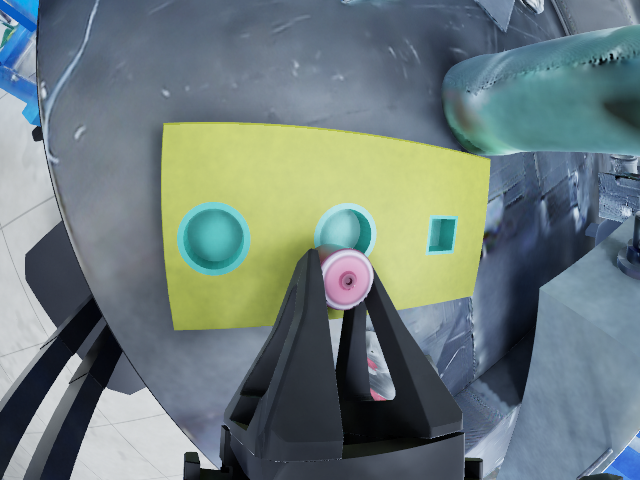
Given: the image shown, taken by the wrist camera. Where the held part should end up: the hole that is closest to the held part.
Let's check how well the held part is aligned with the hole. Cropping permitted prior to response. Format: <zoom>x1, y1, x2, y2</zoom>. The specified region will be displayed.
<zoom>240, 200, 430, 390</zoom>
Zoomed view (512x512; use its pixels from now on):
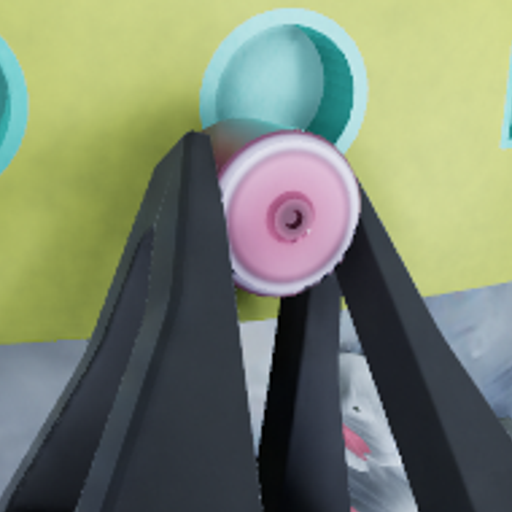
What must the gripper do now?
Tilt the held part's rear end 2° to the left and 7° toward the bottom of the picture, pivoting on its leading end. Move the held part 10.5 mm to the right and 14.4 mm toward the top of the picture. Then slide it straight in.
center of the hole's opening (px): (287, 99)
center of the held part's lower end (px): (239, 192)
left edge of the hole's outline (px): (215, 104)
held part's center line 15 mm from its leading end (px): (276, 210)
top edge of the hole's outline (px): (288, 24)
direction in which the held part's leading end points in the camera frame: [-0.34, -0.09, 0.93]
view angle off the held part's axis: 25°
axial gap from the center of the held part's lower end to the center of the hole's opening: 4.7 mm
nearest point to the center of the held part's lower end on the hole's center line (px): (298, 105)
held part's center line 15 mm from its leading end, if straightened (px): (272, 222)
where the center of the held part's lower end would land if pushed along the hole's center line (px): (230, 183)
